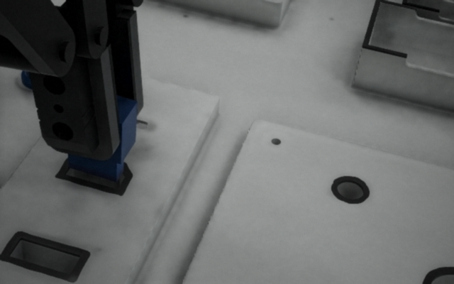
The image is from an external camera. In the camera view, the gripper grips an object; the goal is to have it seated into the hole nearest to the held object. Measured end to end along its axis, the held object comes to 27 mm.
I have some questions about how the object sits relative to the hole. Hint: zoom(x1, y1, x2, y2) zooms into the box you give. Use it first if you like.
zoom(50, 110, 160, 220)
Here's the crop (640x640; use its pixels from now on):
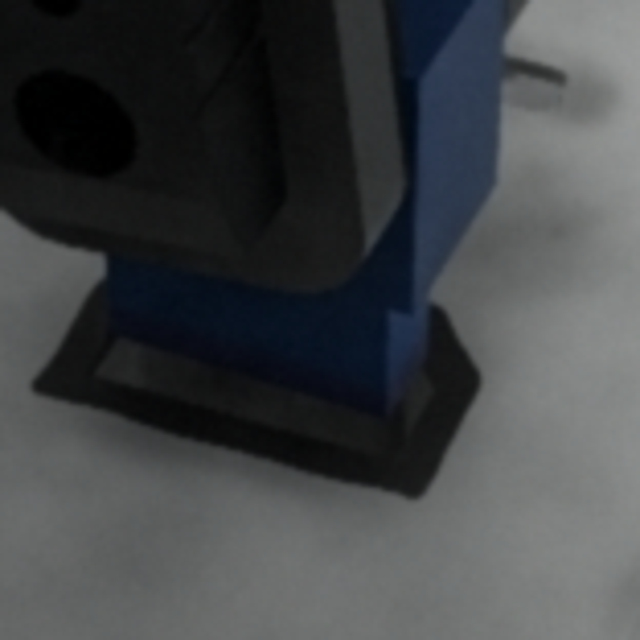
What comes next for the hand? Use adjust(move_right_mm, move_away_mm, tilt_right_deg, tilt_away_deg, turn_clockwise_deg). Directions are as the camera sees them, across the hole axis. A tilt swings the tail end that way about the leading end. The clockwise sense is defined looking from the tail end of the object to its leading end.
adjust(0.1, 0.3, -2, 0, 0)
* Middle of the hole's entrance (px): (279, 359)
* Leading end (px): (276, 332)
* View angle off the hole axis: 46°
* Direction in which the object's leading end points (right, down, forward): [-0.11, 0.75, 0.66]
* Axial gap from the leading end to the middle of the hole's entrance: 2 mm
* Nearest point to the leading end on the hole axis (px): (278, 329)
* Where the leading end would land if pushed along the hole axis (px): (277, 362)
